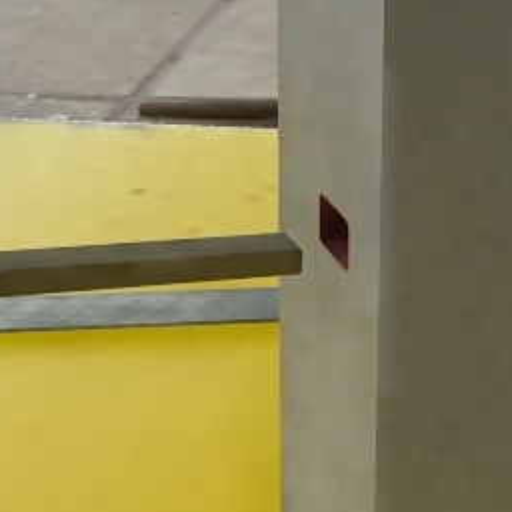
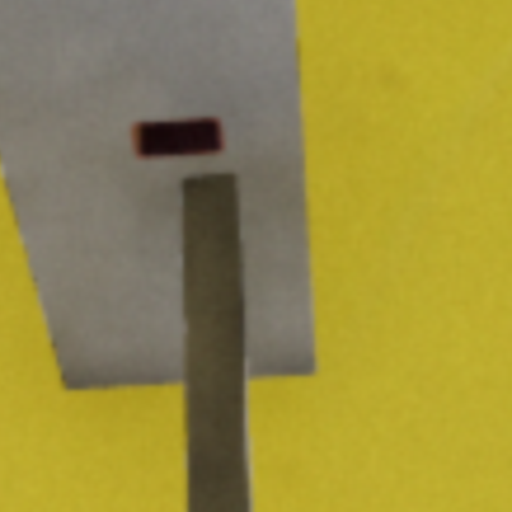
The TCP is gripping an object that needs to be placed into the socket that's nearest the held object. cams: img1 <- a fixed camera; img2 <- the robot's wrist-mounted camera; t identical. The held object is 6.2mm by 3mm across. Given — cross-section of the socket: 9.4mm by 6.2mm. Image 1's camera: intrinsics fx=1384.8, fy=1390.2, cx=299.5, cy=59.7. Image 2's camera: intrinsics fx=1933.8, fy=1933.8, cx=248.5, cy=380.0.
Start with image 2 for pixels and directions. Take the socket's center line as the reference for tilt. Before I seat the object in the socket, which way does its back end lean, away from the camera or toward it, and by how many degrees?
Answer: Toward the camera, by 5 degrees.
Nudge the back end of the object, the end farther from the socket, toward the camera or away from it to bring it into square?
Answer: Away from it
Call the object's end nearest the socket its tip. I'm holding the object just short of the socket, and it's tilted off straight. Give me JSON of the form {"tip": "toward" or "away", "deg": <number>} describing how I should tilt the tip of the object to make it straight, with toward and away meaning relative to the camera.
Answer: {"tip": "toward", "deg": 5}
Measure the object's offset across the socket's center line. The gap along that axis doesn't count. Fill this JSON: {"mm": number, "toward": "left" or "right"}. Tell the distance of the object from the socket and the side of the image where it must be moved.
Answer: {"mm": 3.4, "toward": "left"}
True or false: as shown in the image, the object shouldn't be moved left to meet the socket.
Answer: False
